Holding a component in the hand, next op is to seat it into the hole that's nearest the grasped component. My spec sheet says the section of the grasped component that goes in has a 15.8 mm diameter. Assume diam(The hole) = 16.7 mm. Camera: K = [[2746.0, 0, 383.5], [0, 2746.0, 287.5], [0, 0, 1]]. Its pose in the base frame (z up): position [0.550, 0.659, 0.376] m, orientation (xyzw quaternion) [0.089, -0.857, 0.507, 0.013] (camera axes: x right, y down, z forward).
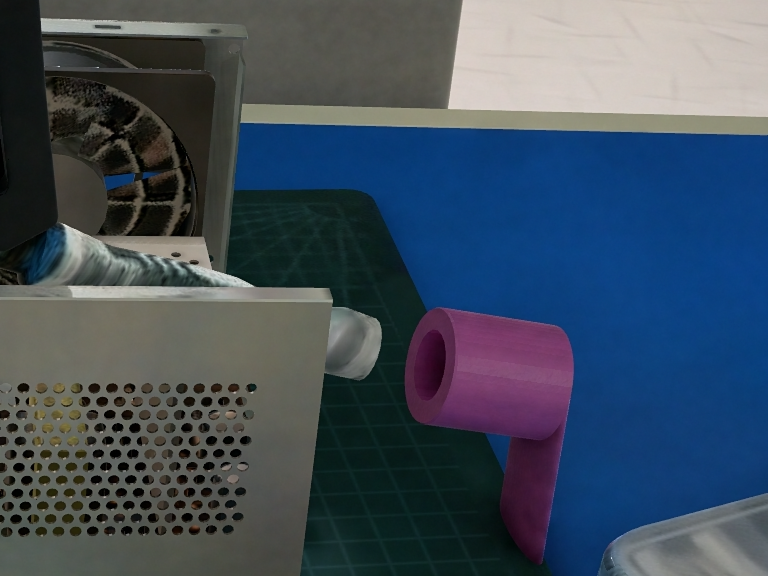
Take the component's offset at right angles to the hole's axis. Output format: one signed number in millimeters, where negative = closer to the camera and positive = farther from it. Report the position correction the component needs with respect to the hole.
-3
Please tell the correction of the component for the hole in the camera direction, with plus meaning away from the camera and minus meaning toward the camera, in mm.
-3 mm
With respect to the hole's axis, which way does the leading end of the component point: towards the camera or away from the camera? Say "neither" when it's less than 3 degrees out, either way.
neither
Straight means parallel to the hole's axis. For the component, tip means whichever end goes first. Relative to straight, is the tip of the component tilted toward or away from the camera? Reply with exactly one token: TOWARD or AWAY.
AWAY
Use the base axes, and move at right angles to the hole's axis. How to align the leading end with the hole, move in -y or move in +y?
+y
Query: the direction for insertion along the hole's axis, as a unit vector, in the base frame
[-0.89, -0.41, -0.22]
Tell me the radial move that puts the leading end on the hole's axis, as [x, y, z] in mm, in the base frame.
[-1.4, 3.0, 0.1]
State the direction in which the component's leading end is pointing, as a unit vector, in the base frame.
[-0.87, -0.36, -0.33]
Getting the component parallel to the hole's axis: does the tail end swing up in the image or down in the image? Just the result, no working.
Down
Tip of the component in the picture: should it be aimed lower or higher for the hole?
higher
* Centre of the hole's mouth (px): [429, 365]
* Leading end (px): [367, 349]
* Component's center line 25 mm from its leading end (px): [271, 322]
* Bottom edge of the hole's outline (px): [424, 401]
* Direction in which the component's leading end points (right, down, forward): [0.87, 0.26, 0.42]
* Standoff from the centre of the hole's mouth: 15 mm
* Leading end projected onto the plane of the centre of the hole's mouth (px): [425, 358]
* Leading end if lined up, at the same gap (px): [372, 356]
